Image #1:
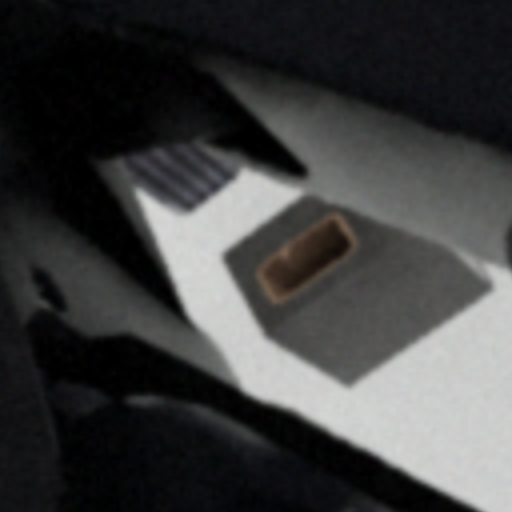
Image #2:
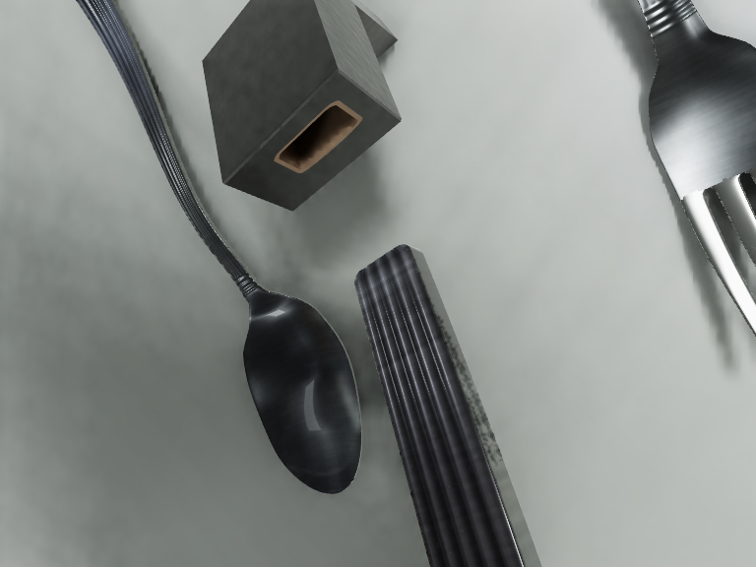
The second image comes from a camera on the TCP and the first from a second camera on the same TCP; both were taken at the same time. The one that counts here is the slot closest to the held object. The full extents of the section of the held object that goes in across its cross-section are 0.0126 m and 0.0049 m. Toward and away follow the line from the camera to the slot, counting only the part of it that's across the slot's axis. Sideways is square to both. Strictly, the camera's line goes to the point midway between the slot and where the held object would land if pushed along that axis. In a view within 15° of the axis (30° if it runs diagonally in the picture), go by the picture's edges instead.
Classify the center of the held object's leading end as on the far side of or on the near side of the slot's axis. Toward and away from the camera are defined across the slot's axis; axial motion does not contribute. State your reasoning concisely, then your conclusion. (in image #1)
Image #1: leading end at (207, 184), slot at (305, 258)
Image #2: leading end at (385, 261), slot at (317, 140)
Let g be the gap along the axis, d the offset away from image #1's camera, and s the offset downward in image #1
s ≈ -0.2 mm
In image #1 it looks 17.2 mm out along the axis: 0.49 g + 0.87 d = 17.2
In image #2 it looks 20.1 mm out along the axis: 0.73 g + 0.4 d - 0.56 s = 20.1
Solving: g = 23.9 mm, d = 6.3 mm
Answer: far side
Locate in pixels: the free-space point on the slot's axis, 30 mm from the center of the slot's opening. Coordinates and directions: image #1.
(217, 193)
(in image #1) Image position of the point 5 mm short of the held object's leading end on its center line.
(191, 172)
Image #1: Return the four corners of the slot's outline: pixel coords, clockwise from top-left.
(258, 268), (333, 214), (354, 248), (278, 302)
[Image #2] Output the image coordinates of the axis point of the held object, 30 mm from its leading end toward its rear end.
(448, 458)
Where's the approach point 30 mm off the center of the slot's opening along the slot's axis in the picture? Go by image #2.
(363, 293)
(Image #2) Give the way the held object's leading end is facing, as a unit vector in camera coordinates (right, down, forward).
[-0.26, -0.88, 0.40]
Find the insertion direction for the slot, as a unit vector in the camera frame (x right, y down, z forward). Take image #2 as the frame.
[-0.27, -0.87, 0.42]
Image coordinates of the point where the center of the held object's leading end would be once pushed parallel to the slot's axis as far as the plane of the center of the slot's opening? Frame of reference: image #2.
(347, 146)
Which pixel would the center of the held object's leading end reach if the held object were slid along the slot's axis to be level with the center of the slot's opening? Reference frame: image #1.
(278, 237)
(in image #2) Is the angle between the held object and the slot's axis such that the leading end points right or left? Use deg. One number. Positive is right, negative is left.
1
